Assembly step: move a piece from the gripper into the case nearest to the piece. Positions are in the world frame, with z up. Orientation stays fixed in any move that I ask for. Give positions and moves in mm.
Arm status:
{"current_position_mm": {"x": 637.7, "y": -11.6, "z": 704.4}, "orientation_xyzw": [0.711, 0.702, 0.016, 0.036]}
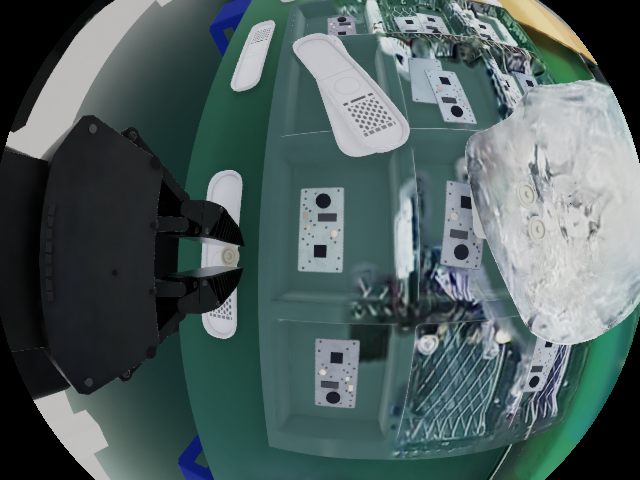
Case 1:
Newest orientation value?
[0.711, 0.702, 0.016, 0.036]

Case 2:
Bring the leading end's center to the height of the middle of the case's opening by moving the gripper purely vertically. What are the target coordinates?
{"x": 637.7, "y": -11.6, "z": 703.8}
